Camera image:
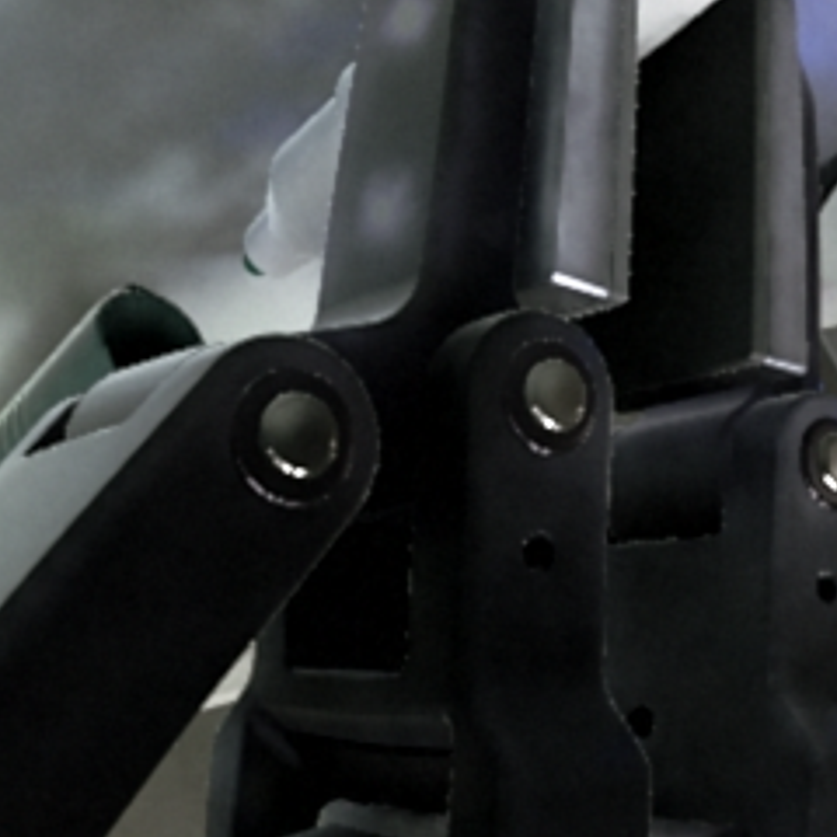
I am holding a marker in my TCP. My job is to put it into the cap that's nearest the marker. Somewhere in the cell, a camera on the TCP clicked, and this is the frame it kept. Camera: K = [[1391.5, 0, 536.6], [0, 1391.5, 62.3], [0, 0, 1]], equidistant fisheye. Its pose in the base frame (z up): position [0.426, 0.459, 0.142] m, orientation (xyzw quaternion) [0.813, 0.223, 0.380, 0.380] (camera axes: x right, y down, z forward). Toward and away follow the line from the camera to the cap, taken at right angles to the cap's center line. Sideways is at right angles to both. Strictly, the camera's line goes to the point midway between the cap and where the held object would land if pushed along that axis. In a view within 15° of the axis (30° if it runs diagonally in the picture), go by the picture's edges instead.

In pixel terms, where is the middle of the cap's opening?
(155, 344)
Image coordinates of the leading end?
(251, 267)
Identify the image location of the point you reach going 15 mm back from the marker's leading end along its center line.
(322, 204)
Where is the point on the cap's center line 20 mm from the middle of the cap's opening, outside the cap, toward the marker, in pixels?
(236, 260)
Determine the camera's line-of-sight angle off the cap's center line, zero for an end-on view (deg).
44°
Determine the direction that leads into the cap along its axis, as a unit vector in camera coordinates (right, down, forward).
[-0.65, 0.62, 0.45]
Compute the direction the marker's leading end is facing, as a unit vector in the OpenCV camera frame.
[-0.64, 0.55, 0.53]
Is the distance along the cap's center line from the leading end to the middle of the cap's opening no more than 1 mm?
no
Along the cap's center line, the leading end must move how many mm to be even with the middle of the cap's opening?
23 mm
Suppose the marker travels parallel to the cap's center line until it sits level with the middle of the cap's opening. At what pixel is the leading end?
(155, 364)
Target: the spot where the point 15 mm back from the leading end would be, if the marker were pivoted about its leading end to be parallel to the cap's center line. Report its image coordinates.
(325, 194)
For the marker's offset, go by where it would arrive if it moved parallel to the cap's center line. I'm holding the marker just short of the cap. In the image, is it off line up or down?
down
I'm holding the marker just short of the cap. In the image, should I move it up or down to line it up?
up
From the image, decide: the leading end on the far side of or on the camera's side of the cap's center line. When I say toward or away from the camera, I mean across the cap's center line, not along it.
camera's side
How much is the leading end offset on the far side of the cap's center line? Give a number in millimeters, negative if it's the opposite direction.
-3
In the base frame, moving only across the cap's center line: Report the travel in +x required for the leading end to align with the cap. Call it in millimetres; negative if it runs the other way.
+1
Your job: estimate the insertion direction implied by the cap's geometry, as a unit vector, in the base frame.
[0.00, -1.00, 0.01]
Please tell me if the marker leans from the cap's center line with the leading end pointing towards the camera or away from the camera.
away
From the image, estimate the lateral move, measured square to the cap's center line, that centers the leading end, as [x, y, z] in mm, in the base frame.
[1.2, 0.0, -2.9]
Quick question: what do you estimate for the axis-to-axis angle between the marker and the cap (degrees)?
6°
